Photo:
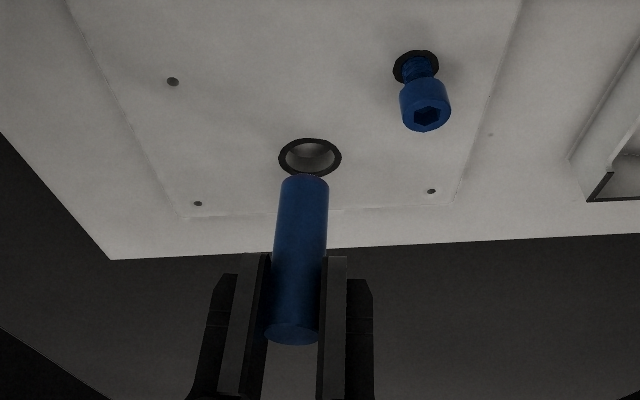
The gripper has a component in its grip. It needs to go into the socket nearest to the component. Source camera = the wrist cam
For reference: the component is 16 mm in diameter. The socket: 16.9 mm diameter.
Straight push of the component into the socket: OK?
Not yet. Swing the component's tail end 5° to the right, pivoting on its leading end. Shift the component 1.9 mm to the right and 1.7 mm further from the camera. Then guide it straight in.
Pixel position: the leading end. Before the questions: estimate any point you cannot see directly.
[305, 187]
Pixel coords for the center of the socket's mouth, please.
[310, 159]
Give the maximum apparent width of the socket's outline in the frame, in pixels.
49
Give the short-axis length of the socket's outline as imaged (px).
31
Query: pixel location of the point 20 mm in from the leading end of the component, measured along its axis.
[300, 240]
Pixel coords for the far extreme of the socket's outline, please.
[310, 174]
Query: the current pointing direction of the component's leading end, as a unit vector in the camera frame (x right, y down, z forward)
[0.06, -0.81, 0.58]
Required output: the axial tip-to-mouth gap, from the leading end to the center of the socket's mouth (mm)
13.4
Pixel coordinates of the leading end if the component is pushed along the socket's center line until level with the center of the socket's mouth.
[304, 156]
